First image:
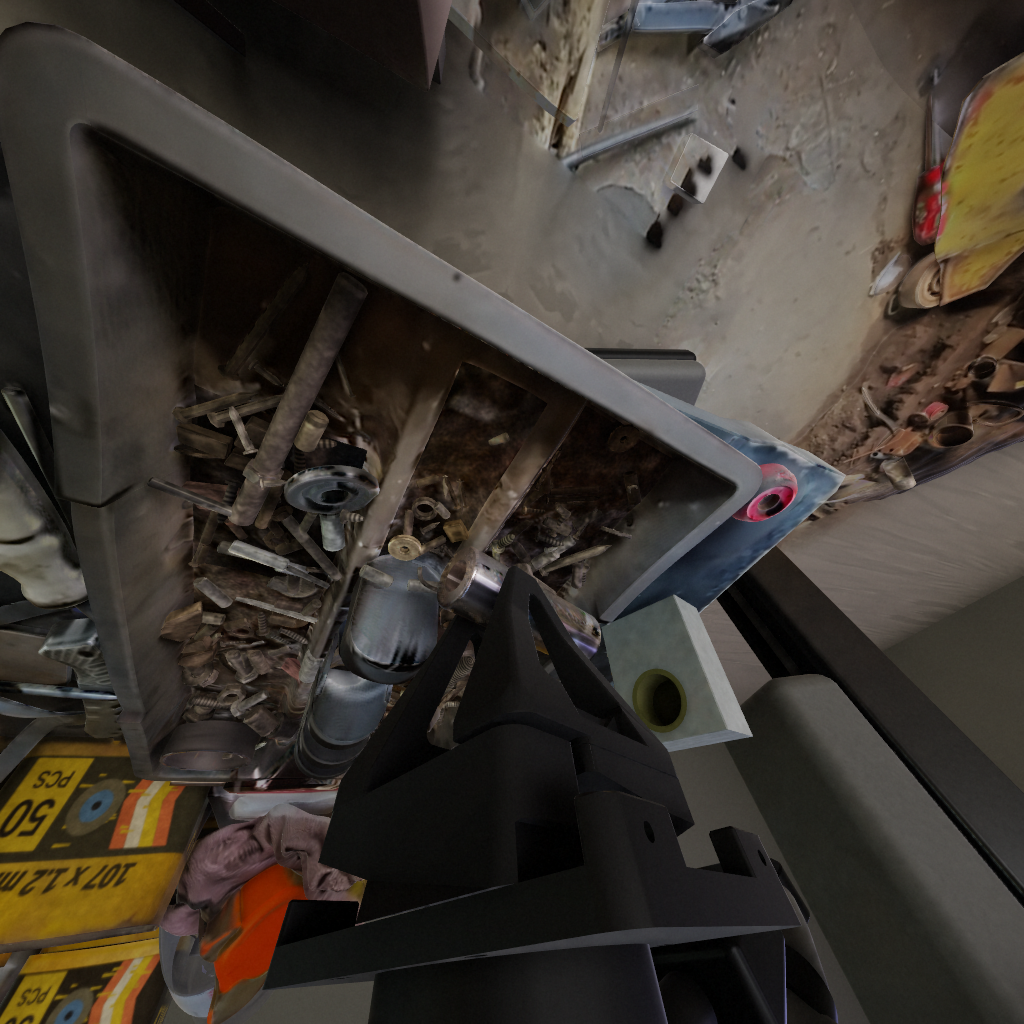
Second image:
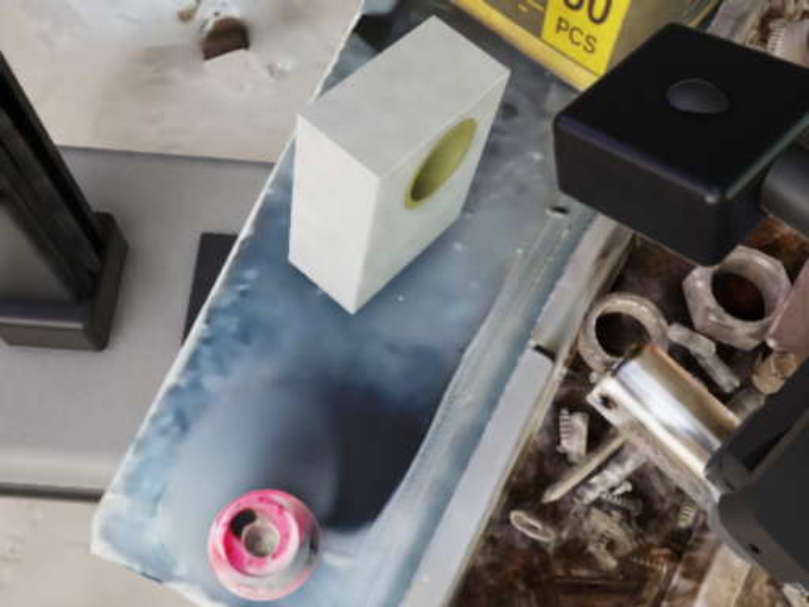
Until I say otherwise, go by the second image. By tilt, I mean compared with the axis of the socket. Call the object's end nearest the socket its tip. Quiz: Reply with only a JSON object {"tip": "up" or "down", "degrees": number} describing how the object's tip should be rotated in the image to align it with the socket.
{"tip": "down", "degrees": 3}
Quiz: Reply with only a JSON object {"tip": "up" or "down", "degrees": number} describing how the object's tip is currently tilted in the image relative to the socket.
{"tip": "up", "degrees": 3}
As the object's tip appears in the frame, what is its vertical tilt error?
Tip tilted up
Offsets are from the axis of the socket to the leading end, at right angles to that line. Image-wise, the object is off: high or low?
Low
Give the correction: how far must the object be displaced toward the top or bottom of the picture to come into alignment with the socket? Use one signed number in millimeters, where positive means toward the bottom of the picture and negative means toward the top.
-16 mm
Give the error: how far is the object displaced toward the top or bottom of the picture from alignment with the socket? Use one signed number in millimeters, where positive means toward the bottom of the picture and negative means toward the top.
+16 mm
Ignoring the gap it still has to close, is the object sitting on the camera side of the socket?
No
